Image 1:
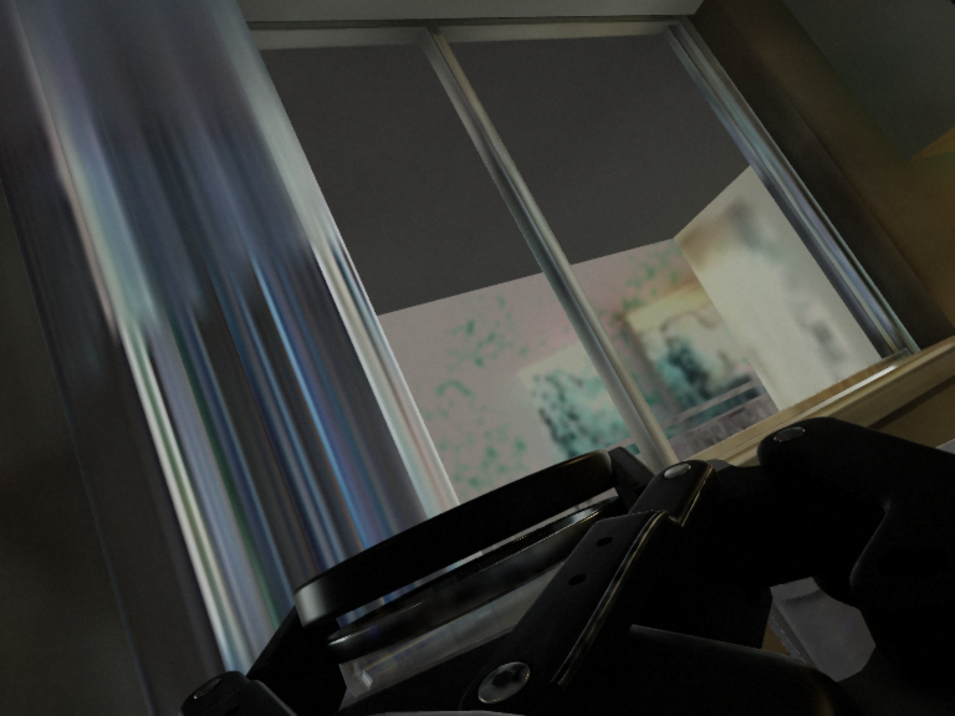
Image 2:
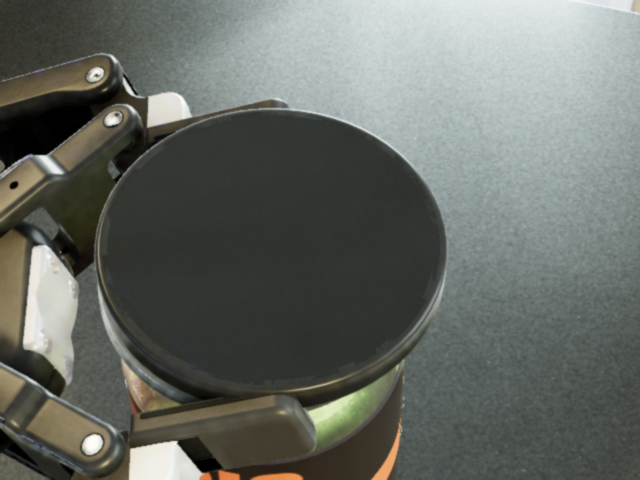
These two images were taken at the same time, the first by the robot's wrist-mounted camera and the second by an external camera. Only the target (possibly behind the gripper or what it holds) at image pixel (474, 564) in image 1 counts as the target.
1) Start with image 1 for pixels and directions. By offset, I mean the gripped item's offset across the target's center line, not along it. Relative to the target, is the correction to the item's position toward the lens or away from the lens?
Toward the lens
